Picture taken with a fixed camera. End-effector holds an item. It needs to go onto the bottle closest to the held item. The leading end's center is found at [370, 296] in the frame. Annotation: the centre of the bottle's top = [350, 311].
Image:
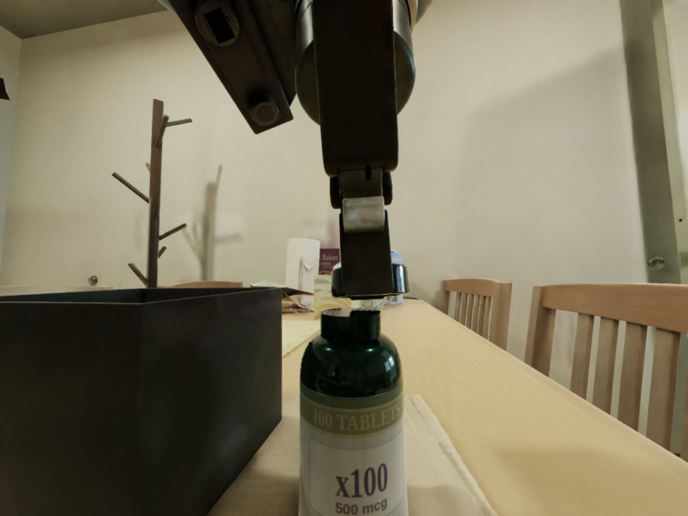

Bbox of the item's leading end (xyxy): [331, 293, 410, 298]
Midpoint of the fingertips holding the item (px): [367, 299]
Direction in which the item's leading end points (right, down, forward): [0.04, 0.98, -0.19]
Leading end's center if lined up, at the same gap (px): [350, 296]
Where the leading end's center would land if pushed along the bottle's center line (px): [370, 311]
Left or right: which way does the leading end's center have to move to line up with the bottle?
Left
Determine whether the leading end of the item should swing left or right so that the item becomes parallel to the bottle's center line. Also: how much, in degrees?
Left, 2°
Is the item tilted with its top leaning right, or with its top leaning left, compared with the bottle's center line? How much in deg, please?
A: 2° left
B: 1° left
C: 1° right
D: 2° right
A
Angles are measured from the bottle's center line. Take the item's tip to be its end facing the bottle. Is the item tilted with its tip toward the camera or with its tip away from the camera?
It's tilted 7° with its tip toward the camera.
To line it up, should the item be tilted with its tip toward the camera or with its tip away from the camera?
Tilt it 7° with its tip away from the camera.
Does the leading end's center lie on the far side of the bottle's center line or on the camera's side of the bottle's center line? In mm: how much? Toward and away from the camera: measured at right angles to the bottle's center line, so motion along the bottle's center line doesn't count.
Can't tell exactly from this view: probably between 9.0 mm to the camera's side and 6.0 mm to the far side. A closer look or another angle would help.
